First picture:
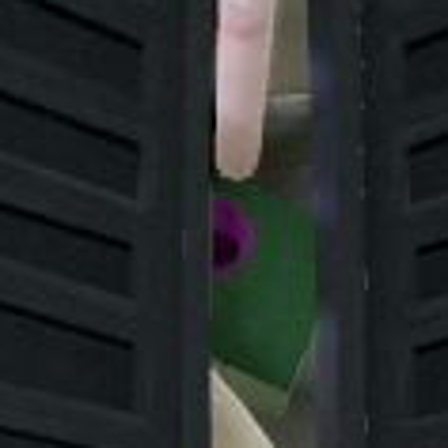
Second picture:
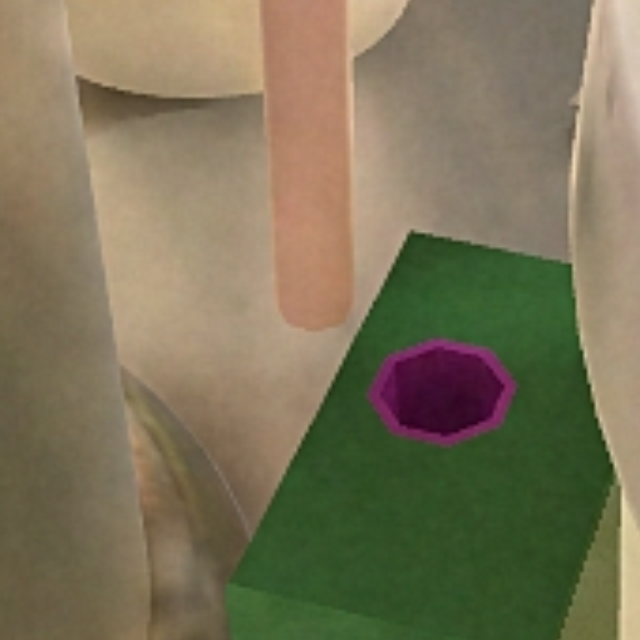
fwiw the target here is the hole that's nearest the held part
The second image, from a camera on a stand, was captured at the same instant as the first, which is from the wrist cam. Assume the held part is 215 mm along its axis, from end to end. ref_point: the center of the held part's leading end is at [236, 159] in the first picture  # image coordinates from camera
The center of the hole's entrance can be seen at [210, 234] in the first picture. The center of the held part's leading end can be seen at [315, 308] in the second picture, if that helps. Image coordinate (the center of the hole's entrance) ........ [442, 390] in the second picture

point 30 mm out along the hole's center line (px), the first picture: [209, 198]
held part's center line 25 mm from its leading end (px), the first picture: [237, 132]
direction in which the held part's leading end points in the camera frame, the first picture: [0.04, 0.31, 0.95]
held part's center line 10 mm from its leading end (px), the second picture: [311, 203]
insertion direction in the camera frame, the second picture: [-0.05, 0.71, 0.70]
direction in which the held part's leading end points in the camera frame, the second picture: [-0.09, 0.72, 0.69]
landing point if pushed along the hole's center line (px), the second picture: [320, 367]
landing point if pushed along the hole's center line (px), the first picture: [236, 167]

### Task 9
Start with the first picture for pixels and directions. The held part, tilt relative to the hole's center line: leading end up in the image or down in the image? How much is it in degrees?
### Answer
2.4° up

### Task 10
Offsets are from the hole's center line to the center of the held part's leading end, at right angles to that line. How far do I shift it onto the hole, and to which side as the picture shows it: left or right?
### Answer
3.5 mm to the left

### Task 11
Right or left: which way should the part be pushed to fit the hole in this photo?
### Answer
It should be pushed to the left.

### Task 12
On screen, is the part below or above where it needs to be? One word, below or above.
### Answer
above

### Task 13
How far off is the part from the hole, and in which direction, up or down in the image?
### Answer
8.8 mm up

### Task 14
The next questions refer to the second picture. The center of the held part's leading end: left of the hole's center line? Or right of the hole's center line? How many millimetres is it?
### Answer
9.0 mm left
